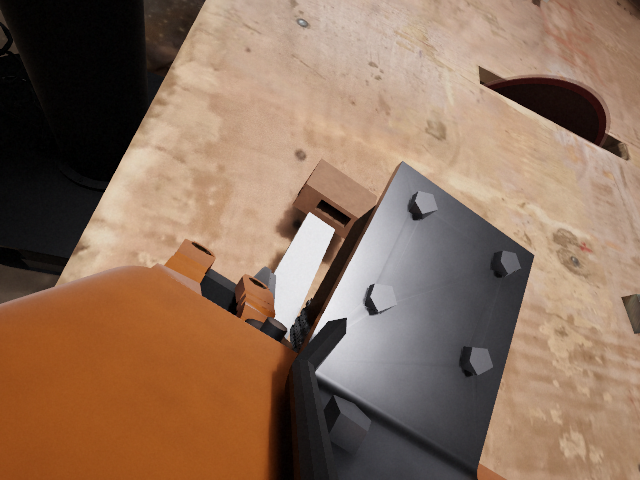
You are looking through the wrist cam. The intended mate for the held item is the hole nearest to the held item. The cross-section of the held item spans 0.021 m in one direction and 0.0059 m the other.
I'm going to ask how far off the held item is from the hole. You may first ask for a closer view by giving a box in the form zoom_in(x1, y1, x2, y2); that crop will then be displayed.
zoom_in(240, 170, 400, 330)
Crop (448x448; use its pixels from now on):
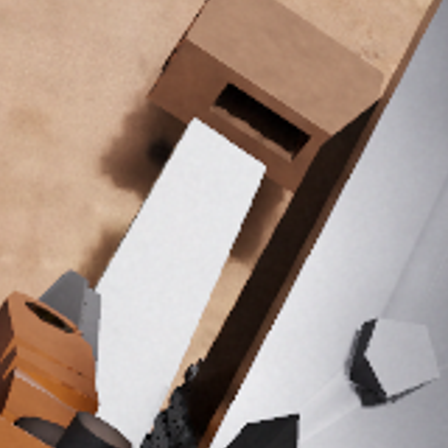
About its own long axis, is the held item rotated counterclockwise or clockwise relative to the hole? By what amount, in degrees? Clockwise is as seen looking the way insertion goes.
Clockwise, 1°
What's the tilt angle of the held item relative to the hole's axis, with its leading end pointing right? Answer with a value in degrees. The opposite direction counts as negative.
+2
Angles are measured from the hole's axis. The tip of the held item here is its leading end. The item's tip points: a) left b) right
b
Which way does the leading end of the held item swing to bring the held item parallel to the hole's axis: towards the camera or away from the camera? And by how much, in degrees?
Away, 3°
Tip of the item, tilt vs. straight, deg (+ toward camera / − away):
3°
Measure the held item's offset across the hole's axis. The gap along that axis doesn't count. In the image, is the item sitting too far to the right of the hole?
No
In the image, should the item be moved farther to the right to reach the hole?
Yes
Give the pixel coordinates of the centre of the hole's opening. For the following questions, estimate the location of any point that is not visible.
(260, 122)
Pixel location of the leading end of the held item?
(224, 150)
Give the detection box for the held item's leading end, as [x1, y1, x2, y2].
[182, 117, 266, 181]
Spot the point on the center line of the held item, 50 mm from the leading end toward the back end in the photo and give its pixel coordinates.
(155, 285)
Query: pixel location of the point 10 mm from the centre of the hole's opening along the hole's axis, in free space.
(251, 143)
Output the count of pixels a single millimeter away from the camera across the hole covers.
3.3
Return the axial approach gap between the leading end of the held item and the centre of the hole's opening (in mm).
15.5 mm
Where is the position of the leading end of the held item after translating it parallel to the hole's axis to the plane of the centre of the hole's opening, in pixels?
(238, 118)
